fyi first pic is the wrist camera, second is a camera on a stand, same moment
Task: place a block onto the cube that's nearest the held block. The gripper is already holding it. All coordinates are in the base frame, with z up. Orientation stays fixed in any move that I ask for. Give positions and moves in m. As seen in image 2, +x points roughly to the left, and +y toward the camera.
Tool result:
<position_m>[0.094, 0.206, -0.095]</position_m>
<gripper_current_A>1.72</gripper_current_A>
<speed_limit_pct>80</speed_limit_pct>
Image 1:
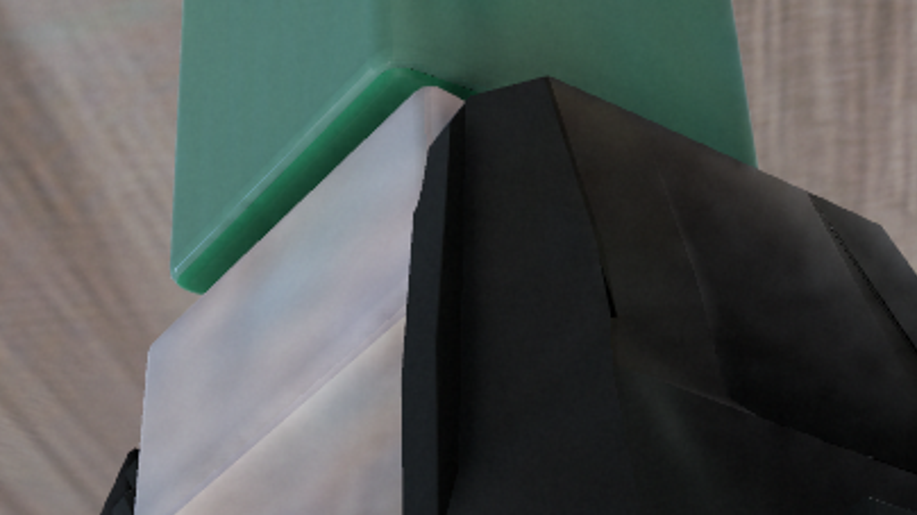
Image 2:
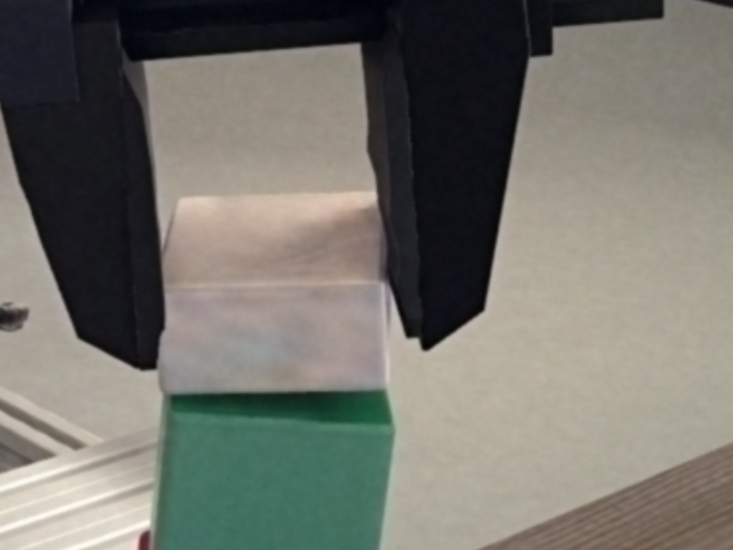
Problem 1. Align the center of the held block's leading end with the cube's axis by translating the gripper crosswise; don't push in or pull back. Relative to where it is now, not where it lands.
[0.000, 0.000, 0.000]
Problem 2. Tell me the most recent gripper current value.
1.72 A
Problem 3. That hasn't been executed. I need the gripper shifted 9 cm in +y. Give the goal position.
[0.094, 0.296, -0.095]
